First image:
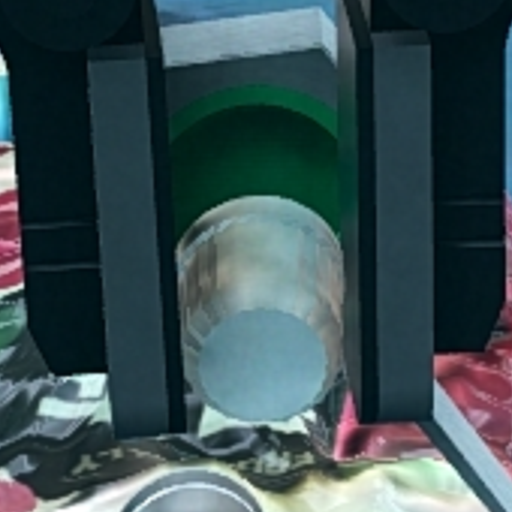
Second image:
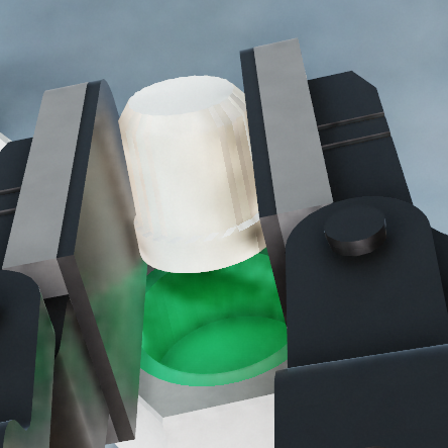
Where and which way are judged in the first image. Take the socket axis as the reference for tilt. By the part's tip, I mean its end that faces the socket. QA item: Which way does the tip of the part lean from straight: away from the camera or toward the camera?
The tip leans 12.9° toward the camera.

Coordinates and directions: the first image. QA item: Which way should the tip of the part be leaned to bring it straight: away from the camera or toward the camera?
The tip should be leaned 12.9° away from the camera.

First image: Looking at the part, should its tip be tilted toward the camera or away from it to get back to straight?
away

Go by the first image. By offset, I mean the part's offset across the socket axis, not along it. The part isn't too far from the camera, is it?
Yes, it is.
